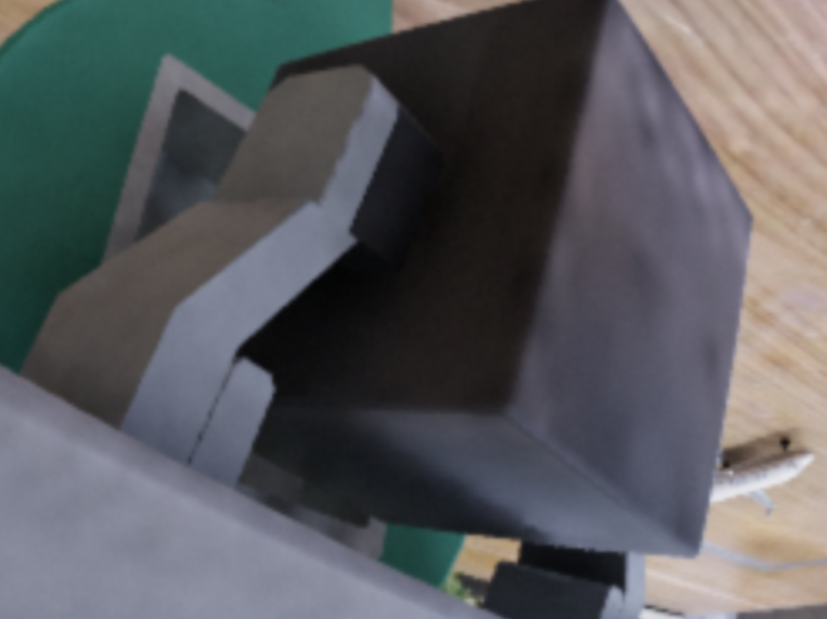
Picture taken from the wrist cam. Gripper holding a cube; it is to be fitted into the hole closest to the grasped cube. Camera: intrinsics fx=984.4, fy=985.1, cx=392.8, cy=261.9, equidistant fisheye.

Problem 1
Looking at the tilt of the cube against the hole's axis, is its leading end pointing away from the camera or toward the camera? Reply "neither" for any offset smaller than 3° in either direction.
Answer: neither
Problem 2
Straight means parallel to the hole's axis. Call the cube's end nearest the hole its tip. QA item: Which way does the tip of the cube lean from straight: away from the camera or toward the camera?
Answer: The tip leans 2° away from the camera.
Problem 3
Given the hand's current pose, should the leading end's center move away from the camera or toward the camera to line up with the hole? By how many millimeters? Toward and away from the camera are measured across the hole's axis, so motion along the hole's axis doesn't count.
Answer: 0.5 mm away
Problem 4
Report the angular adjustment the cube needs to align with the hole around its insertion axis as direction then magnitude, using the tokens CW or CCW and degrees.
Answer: CCW 4
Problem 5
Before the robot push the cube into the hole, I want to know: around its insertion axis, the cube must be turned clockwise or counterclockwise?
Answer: Counterclockwise
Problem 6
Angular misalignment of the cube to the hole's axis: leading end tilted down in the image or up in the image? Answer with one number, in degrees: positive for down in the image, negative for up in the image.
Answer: -10
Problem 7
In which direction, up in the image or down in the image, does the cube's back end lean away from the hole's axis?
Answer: down
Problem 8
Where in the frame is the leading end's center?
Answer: (330, 303)
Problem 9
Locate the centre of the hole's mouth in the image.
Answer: (273, 315)
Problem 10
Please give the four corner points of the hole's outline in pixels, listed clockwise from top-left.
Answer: (178, 85), (405, 238), (368, 530), (89, 423)
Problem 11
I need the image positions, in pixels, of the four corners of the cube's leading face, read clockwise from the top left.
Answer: (276, 61), (465, 241), (382, 524), (140, 392)
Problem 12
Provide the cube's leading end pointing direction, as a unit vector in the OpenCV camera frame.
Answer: [-0.77, 0.06, 0.64]
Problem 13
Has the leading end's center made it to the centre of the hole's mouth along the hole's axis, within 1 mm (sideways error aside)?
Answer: no
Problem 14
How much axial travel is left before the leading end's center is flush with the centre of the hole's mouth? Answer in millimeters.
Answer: 13.2 mm
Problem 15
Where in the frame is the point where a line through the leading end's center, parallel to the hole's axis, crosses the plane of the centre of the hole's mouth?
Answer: (272, 320)
